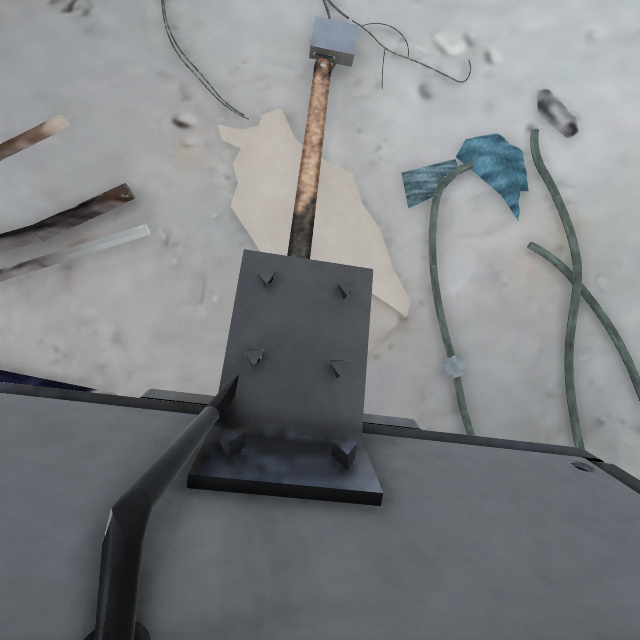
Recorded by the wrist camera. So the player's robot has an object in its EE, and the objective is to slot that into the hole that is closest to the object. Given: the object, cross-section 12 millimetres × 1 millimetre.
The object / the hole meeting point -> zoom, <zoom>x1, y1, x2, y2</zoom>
<zoom>270, 30, 370, 130</zoom>
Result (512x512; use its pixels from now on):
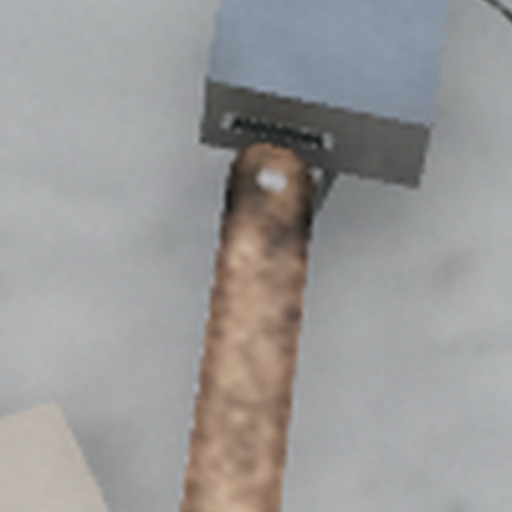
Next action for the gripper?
Tilt the object's tail end 7 deg to the far side, pivoting on its leading end. Move the object 0.0017 m to the near side. Then guide it straight in.
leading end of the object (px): (275, 150)
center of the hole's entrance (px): (278, 132)
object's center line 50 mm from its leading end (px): (244, 394)
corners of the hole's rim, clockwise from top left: (233, 116), (324, 135), (323, 147), (231, 128)
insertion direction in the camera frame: [0.11, -0.94, 0.31]
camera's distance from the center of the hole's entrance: 32.8 cm
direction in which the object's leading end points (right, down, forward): [0.08, -0.90, 0.43]
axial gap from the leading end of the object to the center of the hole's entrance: 0.0013 m
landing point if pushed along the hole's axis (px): (276, 143)
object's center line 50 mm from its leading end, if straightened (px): (232, 436)
